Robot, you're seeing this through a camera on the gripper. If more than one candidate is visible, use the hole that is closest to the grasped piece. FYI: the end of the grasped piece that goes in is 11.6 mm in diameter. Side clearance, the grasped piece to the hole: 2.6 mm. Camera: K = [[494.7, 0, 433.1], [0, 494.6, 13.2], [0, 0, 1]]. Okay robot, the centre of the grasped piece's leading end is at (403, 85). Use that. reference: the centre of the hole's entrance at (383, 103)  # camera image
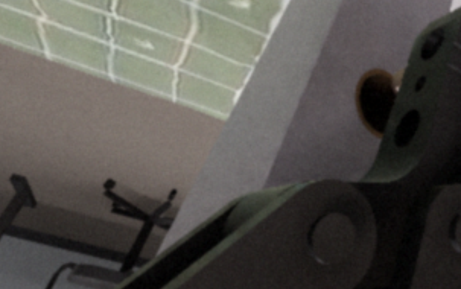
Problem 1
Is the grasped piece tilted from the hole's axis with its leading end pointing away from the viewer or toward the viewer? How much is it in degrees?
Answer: 12° away
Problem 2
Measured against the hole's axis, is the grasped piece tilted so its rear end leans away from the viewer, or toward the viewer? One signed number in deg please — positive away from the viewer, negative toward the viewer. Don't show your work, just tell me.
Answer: -12
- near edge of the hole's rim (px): (361, 111)
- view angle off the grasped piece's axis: 36°
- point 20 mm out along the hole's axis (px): (436, 83)
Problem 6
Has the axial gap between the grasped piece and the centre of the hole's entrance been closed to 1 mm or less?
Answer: no
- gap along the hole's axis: 9 mm
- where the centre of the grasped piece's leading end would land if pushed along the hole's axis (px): (379, 94)
